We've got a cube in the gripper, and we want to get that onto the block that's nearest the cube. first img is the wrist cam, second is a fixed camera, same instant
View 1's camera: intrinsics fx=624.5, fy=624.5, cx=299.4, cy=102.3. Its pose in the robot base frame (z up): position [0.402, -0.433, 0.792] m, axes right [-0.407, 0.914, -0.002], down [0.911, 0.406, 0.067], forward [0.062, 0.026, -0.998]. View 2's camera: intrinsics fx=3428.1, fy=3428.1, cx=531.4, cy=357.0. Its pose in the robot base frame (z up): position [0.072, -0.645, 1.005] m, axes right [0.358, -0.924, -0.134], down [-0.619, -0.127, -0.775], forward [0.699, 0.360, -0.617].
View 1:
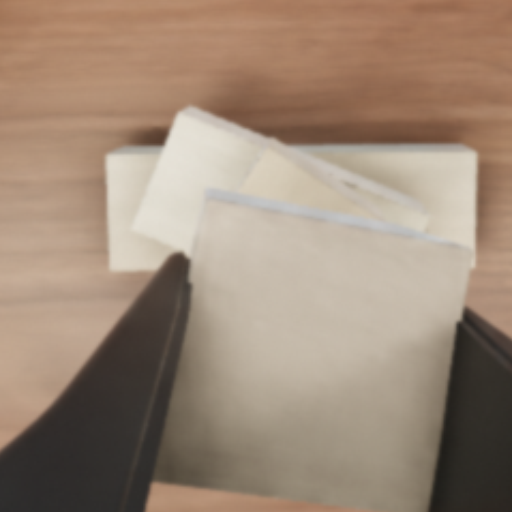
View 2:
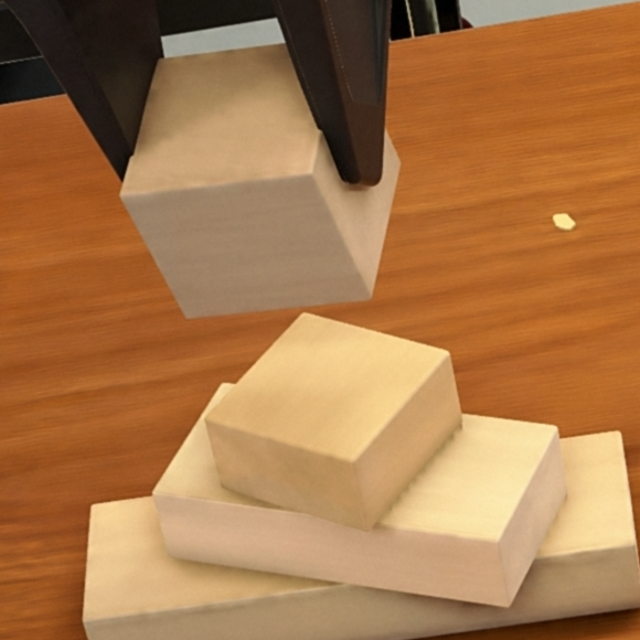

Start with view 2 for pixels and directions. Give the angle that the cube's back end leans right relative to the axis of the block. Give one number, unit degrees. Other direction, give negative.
-10.2
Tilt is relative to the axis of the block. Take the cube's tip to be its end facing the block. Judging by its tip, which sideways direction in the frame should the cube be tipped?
Left
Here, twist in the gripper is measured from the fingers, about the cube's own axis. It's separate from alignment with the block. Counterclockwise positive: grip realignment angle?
+1.9°
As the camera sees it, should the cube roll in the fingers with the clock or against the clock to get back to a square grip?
against the clock
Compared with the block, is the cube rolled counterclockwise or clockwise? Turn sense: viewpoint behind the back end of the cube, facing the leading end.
Counterclockwise
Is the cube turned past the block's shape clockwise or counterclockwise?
counterclockwise
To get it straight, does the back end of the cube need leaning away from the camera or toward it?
Away from the camera
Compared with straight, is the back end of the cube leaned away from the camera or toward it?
Toward the camera
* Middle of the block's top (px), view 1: [287, 247]
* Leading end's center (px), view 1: [283, 300]
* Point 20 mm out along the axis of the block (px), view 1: [285, 284]
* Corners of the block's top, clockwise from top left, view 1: [266, 144], [391, 225], [308, 348], [184, 269]
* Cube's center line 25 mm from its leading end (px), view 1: [313, 353]
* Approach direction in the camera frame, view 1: [0.00, -0.07, 1.00]
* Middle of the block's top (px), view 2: [326, 383]
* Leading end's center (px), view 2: [295, 241]
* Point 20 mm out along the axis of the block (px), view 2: [304, 283]
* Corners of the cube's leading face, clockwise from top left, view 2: [220, 183], [402, 162], [373, 302], [185, 321]
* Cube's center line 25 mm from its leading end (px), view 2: [239, 127]
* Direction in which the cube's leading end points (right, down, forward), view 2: [0.28, 0.64, 0.71]
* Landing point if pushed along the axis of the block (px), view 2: [327, 385]
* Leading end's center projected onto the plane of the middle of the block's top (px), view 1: [287, 244]
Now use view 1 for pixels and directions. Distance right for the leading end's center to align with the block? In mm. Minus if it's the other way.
0.1
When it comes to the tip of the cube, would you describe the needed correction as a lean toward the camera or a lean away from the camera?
Toward
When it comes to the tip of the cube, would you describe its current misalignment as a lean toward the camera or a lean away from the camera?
Away
